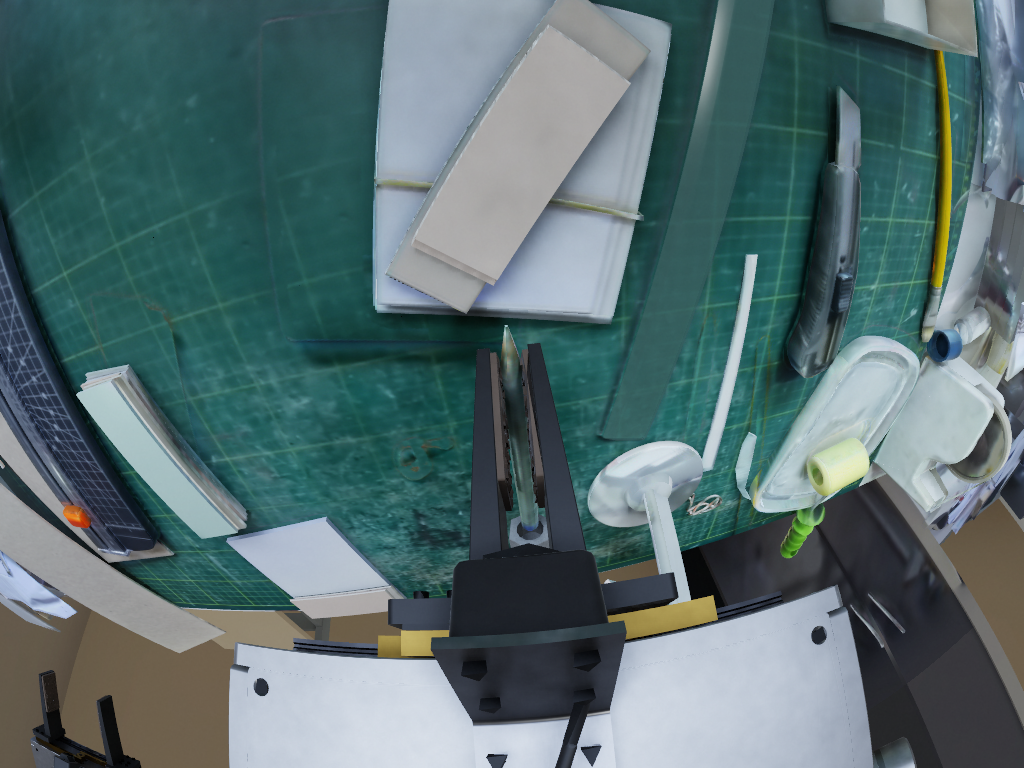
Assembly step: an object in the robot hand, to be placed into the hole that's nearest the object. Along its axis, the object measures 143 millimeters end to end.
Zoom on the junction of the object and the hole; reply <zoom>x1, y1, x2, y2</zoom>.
<zoom>480, 460, 580, 560</zoom>
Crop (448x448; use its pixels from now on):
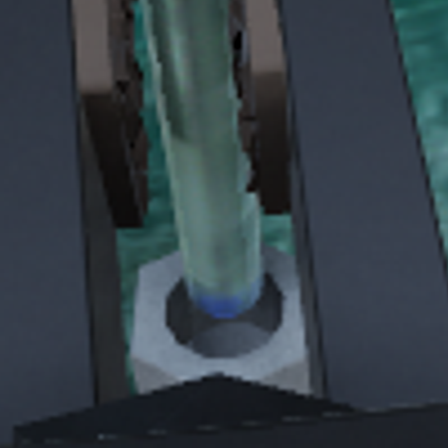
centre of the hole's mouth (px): (224, 309)
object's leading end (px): (225, 287)
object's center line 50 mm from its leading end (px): (201, 92)
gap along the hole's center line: 1 mm
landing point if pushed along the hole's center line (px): (225, 292)
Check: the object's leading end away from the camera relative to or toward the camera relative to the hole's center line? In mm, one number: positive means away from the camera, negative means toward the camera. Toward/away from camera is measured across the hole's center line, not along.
2
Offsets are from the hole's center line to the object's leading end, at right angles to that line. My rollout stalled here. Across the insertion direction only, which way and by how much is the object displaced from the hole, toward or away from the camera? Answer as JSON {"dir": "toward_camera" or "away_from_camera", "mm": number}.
{"dir": "away_from_camera", "mm": 2}
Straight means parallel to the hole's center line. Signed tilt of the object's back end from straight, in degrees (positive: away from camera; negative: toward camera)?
-11°
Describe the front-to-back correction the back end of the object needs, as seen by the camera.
Leaning away from the camera
